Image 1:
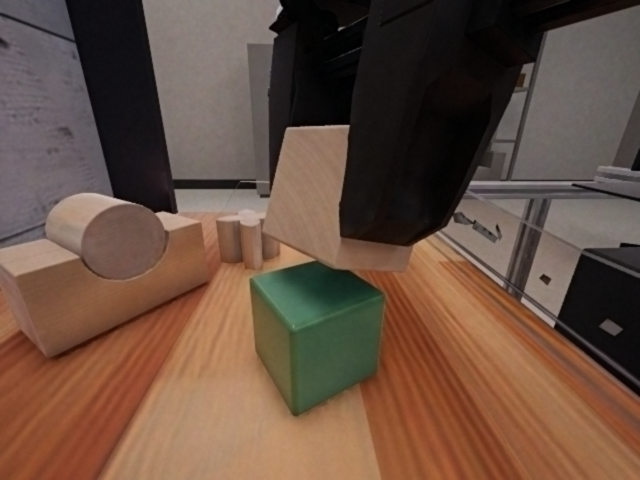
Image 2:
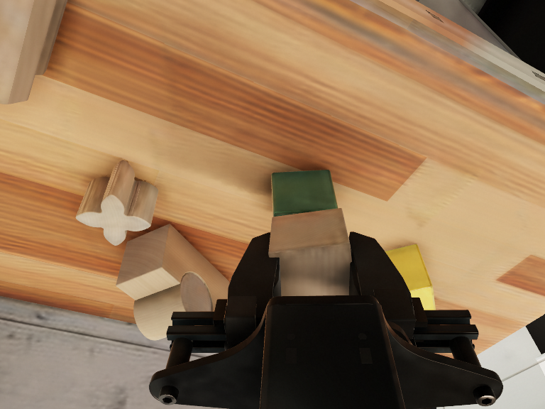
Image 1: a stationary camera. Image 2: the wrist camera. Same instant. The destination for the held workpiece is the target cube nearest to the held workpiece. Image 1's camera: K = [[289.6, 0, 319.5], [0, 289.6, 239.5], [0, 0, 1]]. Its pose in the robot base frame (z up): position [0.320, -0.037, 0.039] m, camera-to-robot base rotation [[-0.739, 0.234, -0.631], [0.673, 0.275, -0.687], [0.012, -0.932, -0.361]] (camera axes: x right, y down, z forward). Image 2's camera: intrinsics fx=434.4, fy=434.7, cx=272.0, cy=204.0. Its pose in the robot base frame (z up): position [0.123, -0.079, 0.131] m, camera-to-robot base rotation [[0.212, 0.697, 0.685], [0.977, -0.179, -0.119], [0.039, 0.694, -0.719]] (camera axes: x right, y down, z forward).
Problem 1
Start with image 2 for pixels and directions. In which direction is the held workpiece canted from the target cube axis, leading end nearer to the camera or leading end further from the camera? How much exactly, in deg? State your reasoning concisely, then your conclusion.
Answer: If it were straight, the held workpiece would be seen about 49° from end-on
It's seen about 30° from end-on
Its rear end leans 49 - 30 = 19° nearer to the camera, so its leading end points further from the camera
Answer: further, 19°
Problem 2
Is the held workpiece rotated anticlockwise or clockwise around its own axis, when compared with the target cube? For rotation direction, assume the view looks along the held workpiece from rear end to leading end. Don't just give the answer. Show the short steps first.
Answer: Across its leading end, its midline runs from (277, 245) to (345, 236)
Matched to the target cube, that would run from (276, 241) to (345, 241)
So it's rolled about 8° anticlockwise
Answer: anticlockwise
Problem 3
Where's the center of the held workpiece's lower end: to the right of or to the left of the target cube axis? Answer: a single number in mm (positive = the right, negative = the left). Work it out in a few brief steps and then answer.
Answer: Leading end at (311, 241), target cube at (305, 234)
Gap along the axis ≈ 8.8 mm
Pushed straight on, it lands at (309, 226)
Its miss has a component of 4.3 px to the right
Scale that way ≈ 2.21 px/mm
Offset = 4.3 / 2.21 = 1.9 mm
Answer: 1.9
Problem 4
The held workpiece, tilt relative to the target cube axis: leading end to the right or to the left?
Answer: right
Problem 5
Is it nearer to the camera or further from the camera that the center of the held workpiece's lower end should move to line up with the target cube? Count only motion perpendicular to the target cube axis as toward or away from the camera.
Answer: further
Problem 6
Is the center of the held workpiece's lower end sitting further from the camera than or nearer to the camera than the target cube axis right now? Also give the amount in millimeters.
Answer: nearer, 4.8 mm
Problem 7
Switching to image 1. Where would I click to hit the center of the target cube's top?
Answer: (314, 284)
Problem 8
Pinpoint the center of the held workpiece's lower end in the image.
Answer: (332, 253)
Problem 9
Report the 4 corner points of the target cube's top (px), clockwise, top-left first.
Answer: (247, 275), (329, 255), (388, 293), (290, 329)
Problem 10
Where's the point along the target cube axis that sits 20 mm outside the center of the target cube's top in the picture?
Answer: (314, 215)
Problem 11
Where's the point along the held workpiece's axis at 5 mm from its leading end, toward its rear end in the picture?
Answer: (337, 236)
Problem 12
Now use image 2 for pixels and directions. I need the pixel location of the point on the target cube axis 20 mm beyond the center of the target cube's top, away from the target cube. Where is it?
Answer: (310, 268)
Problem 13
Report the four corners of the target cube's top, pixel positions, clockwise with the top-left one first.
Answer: (273, 213), (339, 209), (334, 252), (275, 255)
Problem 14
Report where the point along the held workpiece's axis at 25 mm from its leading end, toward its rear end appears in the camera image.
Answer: (313, 273)
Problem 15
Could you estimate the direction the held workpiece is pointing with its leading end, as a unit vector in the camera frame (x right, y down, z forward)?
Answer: [0.05, -0.42, 0.91]
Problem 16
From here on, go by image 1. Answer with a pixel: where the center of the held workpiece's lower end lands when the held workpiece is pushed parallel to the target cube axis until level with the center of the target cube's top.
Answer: (331, 281)
